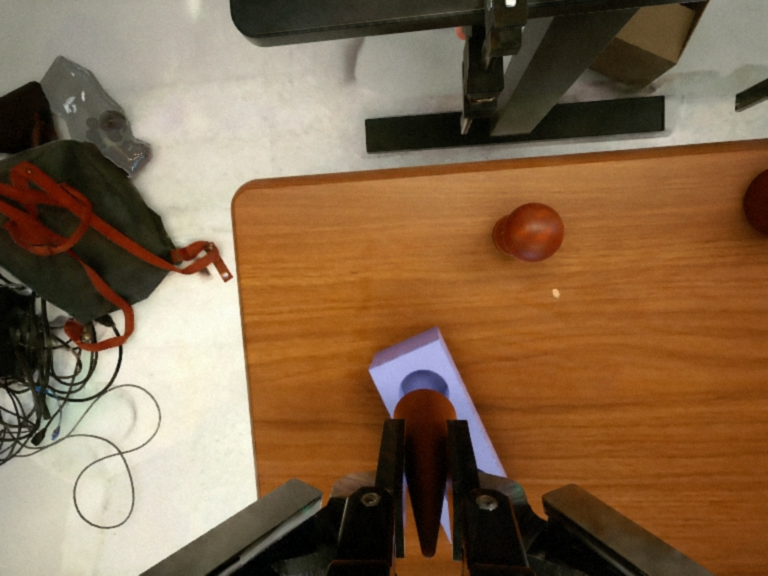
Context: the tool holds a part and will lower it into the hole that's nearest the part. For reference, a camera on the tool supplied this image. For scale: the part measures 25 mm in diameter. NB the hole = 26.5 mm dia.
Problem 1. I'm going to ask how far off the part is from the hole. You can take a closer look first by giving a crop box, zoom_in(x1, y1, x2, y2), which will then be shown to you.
zoom_in(250, 226, 600, 576)
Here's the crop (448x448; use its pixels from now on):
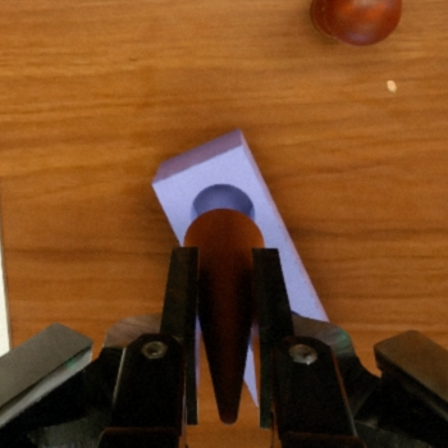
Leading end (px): (223, 247)
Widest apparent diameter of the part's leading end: 82 px
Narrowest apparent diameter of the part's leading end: 77 px
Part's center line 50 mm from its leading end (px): (225, 338)
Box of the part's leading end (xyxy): [183, 208, 264, 286]
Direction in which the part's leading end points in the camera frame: [0.08, -0.11, 0.99]
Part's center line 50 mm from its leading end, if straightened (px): (223, 334)
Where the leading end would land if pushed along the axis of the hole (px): (223, 193)
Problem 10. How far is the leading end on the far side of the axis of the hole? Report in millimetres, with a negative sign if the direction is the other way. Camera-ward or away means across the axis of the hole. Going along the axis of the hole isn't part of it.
-9
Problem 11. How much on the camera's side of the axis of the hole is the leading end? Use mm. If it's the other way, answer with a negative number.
9
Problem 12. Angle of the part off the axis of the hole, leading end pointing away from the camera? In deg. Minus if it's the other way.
-1
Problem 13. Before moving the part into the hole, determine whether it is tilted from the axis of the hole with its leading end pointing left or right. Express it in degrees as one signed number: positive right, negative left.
-1
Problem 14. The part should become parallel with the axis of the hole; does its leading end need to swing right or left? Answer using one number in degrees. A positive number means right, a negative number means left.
1
